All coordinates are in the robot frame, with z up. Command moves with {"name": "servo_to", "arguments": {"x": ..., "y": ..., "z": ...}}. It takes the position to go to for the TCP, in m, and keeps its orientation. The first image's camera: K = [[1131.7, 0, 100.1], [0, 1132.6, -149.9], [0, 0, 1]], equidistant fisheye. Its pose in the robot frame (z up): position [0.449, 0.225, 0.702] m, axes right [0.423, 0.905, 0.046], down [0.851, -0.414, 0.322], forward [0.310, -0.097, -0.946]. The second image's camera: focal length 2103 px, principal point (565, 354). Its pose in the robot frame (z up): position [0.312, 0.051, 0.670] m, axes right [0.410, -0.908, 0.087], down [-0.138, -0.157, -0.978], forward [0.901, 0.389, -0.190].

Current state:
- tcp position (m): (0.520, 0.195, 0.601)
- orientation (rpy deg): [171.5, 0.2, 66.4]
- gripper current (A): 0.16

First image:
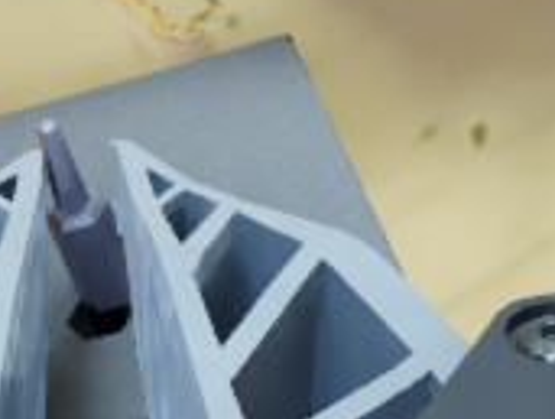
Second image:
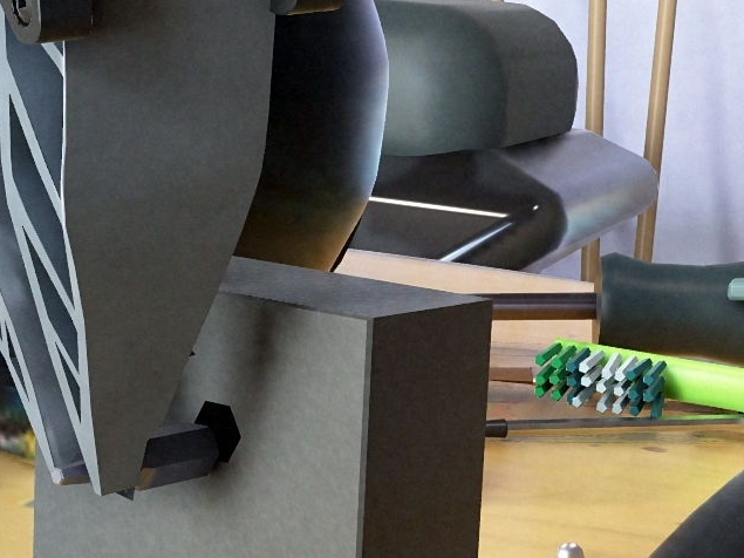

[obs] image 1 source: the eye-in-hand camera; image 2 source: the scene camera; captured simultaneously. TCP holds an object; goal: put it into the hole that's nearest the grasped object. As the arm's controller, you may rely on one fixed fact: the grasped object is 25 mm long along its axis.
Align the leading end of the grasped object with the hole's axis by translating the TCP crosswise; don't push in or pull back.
{"name": "servo_to", "arguments": {"x": 0.520, "y": 0.193, "z": 0.603}}
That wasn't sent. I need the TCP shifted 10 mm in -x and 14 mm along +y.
{"name": "servo_to", "arguments": {"x": 0.510, "y": 0.209, "z": 0.601}}
